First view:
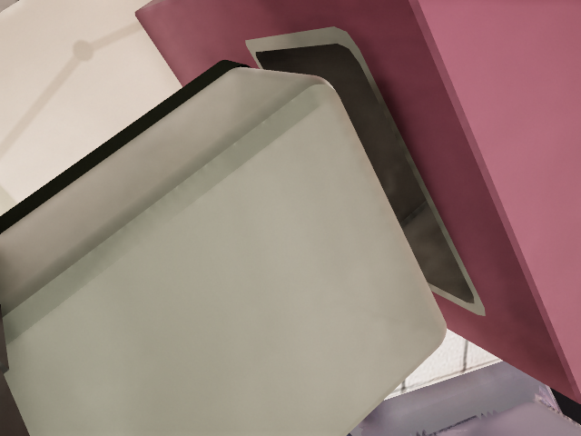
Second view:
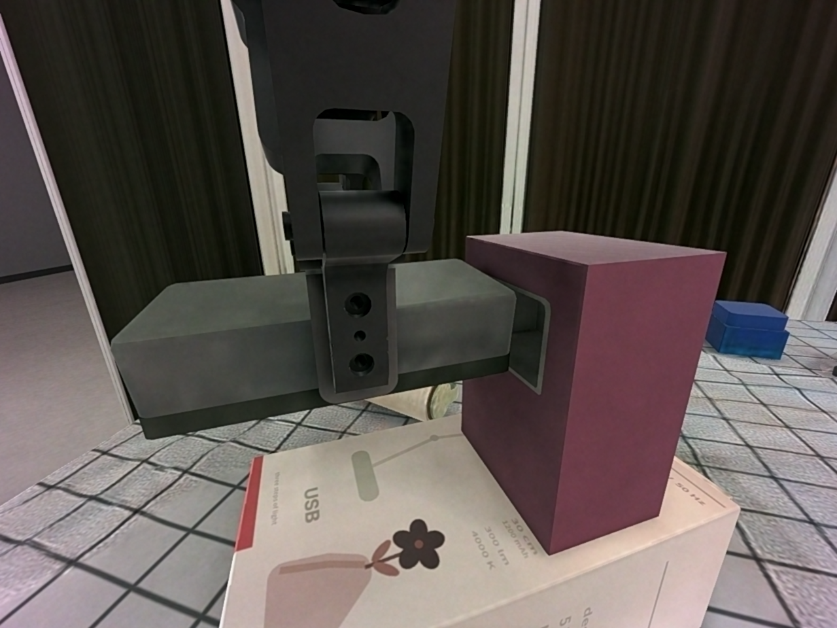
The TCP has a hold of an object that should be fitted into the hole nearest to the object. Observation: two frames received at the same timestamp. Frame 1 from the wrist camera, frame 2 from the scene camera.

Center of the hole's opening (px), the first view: (363, 176)
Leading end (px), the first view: (343, 192)
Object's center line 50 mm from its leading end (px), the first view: (71, 417)
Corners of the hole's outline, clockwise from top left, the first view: (251, 49), (349, 42), (479, 308), (371, 255)
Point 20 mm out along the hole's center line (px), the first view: (274, 251)
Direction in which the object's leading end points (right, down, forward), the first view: [0.76, -0.62, 0.22]
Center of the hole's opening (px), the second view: (503, 324)
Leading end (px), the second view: (483, 309)
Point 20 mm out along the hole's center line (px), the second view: (456, 330)
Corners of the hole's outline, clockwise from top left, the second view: (476, 273), (546, 303), (537, 389), (473, 338)
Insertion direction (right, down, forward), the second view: [0.95, -0.11, 0.28]
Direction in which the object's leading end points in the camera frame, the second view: [0.95, -0.13, 0.28]
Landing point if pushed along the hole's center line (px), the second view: (499, 307)
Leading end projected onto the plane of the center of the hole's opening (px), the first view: (376, 165)

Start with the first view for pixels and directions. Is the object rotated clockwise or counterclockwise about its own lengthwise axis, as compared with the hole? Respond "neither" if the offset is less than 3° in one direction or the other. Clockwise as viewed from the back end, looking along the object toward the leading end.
Clockwise

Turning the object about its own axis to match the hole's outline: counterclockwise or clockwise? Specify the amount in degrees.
Counterclockwise, 5°

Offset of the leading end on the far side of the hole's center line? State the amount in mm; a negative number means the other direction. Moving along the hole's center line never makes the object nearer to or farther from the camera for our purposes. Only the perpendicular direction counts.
-7

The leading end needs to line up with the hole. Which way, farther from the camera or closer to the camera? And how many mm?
Farther, 7 mm

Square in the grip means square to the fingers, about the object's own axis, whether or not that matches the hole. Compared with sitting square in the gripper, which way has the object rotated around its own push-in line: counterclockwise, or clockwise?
It has rotated clockwise, by 2 degrees.

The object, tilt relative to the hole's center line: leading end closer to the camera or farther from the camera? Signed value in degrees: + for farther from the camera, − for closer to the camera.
-1

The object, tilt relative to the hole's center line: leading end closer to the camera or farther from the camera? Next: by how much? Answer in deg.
Closer, 1°

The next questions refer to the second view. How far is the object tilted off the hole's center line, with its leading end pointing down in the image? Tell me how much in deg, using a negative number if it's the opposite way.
-1
